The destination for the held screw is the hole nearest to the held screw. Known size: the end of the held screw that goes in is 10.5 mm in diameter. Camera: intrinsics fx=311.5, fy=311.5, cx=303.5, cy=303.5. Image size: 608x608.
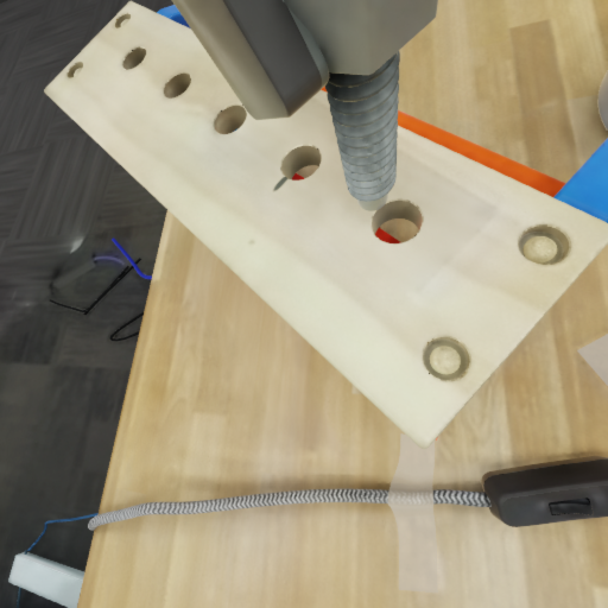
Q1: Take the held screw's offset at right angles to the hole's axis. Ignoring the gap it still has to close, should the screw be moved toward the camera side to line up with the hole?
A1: No
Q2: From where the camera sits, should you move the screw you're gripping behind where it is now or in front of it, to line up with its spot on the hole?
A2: Behind
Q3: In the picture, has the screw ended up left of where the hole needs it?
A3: Yes
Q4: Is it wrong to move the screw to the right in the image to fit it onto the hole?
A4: No
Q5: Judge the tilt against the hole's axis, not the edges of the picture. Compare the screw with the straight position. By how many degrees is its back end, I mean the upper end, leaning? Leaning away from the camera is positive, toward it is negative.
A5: -3°
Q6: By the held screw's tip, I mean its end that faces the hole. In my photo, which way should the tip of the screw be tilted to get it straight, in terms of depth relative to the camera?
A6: Toward the camera
